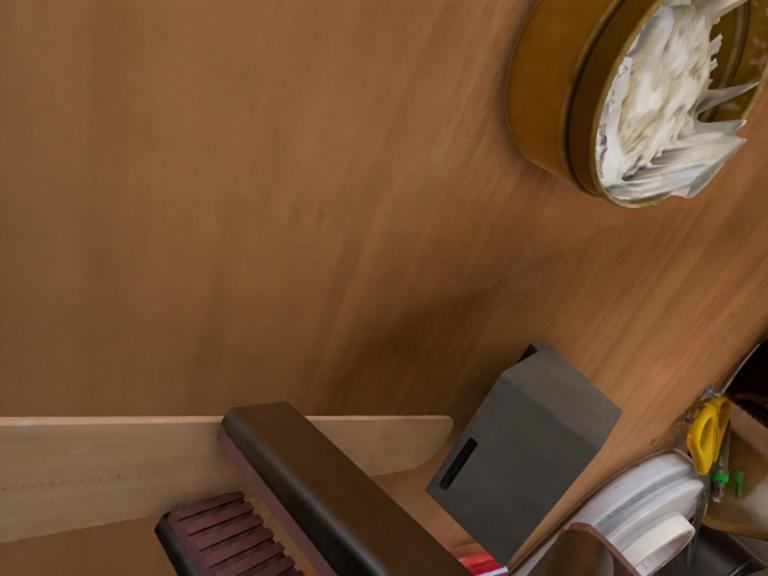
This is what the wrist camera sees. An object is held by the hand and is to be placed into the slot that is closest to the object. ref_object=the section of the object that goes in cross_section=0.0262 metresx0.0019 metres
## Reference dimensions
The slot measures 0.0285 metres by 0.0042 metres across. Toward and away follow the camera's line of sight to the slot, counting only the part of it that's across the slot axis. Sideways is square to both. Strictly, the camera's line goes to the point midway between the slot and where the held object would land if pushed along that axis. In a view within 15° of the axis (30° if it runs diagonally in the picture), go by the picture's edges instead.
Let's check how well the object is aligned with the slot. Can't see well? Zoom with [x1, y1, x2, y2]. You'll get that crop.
[280, 336, 520, 576]
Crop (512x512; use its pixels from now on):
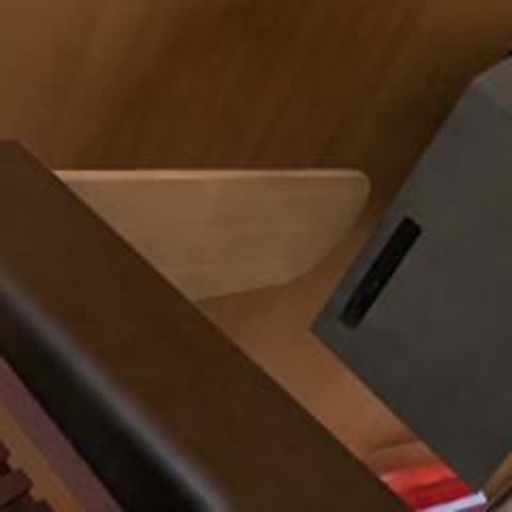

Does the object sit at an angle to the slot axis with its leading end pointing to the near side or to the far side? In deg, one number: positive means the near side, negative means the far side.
-12

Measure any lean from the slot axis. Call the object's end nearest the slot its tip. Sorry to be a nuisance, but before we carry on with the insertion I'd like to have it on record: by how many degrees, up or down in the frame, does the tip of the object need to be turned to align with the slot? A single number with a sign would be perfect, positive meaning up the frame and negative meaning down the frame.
+12°

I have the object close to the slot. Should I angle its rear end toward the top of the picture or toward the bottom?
Bottom

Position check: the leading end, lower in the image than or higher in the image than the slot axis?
Higher
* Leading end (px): [347, 224]
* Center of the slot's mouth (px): [378, 275]
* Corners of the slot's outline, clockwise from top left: [405, 214], [423, 229], [352, 333], [336, 317]
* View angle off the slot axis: 36 degrees
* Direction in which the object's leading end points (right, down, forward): [0.55, 0.22, 0.81]
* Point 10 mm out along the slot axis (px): [354, 295]
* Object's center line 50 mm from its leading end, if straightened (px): [192, 335]
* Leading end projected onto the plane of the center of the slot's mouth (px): [352, 221]
